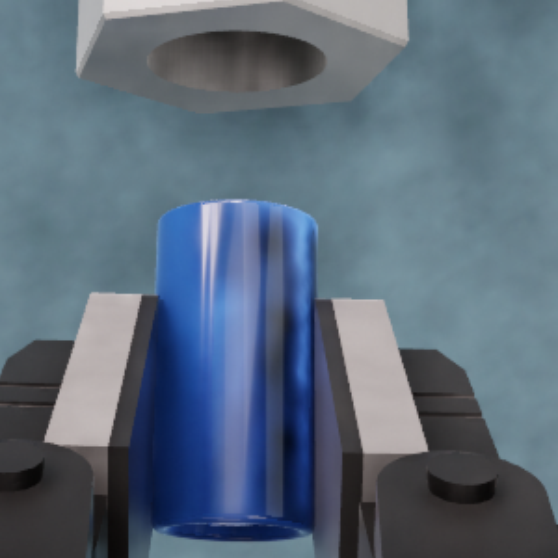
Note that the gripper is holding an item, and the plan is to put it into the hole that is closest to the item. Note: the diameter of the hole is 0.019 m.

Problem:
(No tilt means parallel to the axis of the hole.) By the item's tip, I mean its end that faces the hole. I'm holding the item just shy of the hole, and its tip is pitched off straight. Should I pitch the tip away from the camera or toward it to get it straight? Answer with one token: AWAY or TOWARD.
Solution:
TOWARD
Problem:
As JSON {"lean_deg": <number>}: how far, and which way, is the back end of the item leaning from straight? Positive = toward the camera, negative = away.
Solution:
{"lean_deg": 4}
